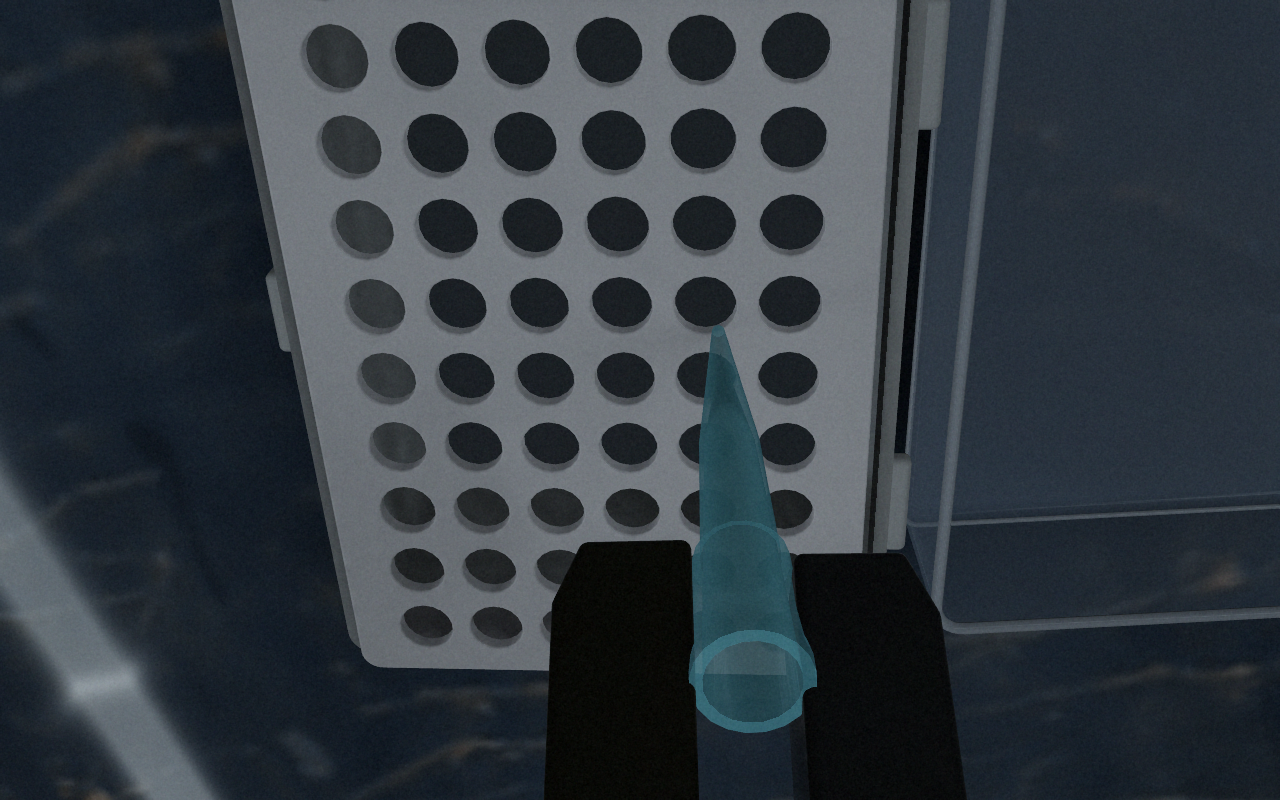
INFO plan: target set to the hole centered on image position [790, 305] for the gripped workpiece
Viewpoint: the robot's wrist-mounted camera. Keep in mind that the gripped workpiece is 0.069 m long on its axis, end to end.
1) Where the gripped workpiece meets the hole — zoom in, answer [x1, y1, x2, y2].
[540, 210, 860, 530]
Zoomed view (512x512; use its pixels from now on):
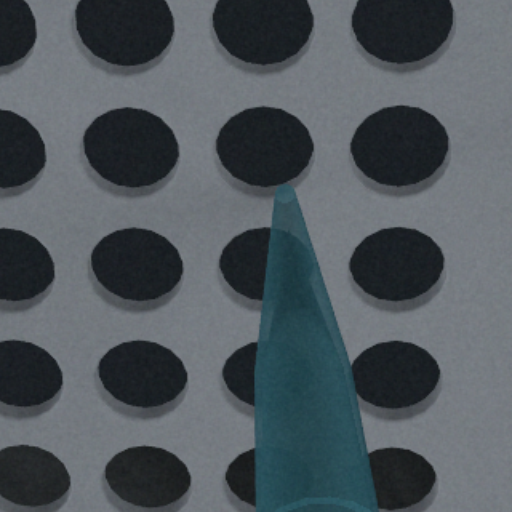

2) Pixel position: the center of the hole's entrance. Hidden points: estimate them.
(400,152)

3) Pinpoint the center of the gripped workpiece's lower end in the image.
(285,193)

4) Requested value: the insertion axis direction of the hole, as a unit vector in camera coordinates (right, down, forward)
[0.07, -0.49, 0.87]

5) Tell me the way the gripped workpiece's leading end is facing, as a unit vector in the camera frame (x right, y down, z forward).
[0.02, -0.42, 0.91]

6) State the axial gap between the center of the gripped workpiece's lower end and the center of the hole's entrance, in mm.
1.6

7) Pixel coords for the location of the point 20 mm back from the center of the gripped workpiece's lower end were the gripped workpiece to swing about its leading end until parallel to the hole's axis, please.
(280,321)

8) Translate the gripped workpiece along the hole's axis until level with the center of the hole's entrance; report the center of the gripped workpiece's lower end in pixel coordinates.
(285,184)

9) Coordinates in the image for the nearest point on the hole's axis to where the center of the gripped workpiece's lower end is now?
(400,161)

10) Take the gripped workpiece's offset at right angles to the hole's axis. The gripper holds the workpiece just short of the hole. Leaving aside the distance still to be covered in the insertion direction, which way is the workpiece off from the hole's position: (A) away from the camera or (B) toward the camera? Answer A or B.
A

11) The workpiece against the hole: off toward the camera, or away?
away

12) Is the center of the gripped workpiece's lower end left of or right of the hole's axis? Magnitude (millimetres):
9.0 mm left

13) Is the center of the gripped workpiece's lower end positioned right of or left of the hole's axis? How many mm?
9.0 mm left

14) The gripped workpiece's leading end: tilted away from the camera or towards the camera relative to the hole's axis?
away

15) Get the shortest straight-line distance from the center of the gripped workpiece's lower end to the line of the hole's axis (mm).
9.3
